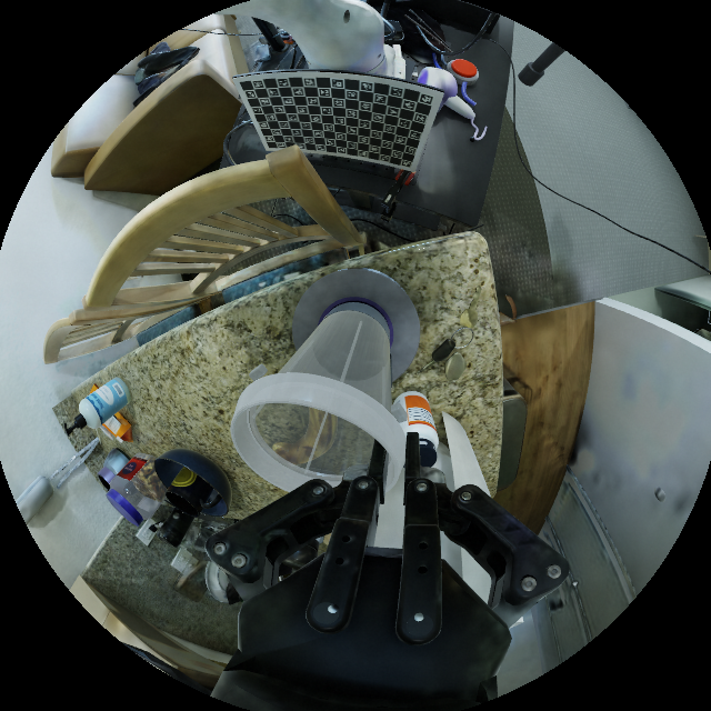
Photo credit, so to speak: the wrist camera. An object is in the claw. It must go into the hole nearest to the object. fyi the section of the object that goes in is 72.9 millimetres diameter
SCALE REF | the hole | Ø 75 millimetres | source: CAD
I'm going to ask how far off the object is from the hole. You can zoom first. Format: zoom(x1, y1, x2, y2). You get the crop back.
zoom(220, 240, 470, 490)
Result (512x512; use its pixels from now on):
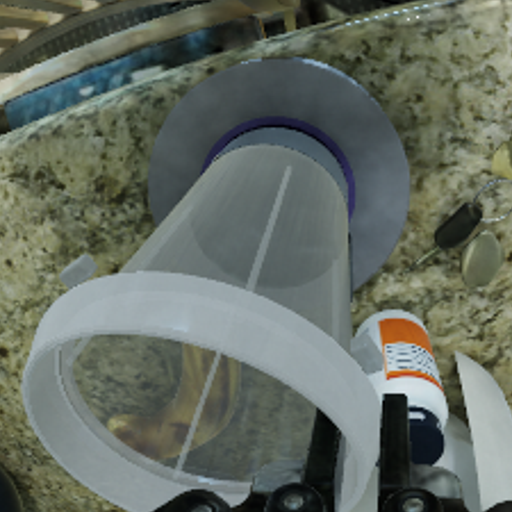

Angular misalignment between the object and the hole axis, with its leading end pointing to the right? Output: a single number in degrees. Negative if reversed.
1

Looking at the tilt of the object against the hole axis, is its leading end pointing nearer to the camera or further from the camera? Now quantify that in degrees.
nearer, 10°

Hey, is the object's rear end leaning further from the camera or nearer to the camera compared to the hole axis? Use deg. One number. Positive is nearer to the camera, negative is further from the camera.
-10

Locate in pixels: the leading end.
[278, 192]

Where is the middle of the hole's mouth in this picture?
[276, 195]

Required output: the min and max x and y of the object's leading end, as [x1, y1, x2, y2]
[210, 126, 347, 250]

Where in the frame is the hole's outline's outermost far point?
[256, 256]

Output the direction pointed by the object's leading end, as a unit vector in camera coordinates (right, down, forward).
[0.16, -0.52, 0.84]

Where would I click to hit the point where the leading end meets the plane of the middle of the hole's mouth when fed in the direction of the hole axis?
[279, 187]
